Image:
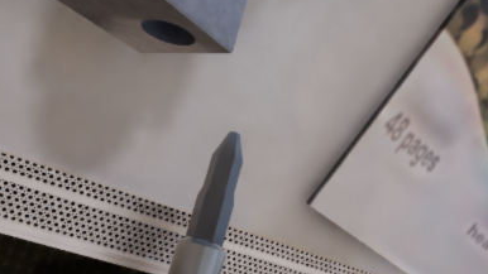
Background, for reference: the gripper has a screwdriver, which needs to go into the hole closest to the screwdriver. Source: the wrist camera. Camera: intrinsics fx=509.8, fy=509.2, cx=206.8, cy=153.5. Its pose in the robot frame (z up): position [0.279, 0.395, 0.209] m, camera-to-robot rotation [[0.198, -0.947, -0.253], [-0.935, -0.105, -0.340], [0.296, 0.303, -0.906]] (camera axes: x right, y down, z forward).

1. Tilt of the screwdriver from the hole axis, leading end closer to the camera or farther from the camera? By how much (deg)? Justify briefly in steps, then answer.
If it were straight, the screwdriver would be seen about 79° from end-on
It's seen about 73° from end-on
Its rear end leans 79 - 73 = 6° closer to the camera, so its leading end points farther from the camera
Answer: Farther, 6 degrees
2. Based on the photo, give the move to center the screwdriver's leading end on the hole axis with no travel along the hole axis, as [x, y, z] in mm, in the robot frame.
[2.1, 16.5, -3.6]
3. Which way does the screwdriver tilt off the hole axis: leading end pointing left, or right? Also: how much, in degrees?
Right, 1 degree
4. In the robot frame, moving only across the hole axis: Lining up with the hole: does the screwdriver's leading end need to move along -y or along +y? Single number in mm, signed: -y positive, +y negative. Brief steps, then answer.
Move right ≈ -16.9 mm, along [-0.08, -0.94, 0.32]
Move farther from the camera ≈ -2.1 mm, along [-0.39, -0.27, -0.88]
y: -16.9 × -0.94 + -2.1 × -0.27 = 16.5 mm
Answer: -16.5
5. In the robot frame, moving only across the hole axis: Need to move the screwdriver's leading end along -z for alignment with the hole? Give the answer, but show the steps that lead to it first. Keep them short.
Move right ≈ -16.9 mm, along [-0.08, -0.94, 0.32]
Move farther from the camera ≈ -2.1 mm, along [-0.39, -0.27, -0.88]
z: -16.9 × 0.32 + -2.1 × -0.88 = -3.6 mm
Answer: Yes
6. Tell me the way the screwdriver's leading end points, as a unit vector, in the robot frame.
[0.88, -0.24, -0.41]
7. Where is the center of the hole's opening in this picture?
[168, 33]
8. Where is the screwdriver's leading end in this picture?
[234, 133]
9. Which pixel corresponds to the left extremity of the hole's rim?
[140, 25]
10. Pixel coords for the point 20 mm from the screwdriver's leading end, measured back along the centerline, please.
[204, 237]
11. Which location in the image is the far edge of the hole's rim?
[167, 42]
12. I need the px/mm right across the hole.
5.5
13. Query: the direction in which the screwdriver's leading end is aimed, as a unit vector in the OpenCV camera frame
[0.28, -0.93, 0.23]
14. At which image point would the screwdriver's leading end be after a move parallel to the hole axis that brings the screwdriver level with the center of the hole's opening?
[253, 62]
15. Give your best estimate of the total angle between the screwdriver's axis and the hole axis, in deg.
5 degrees
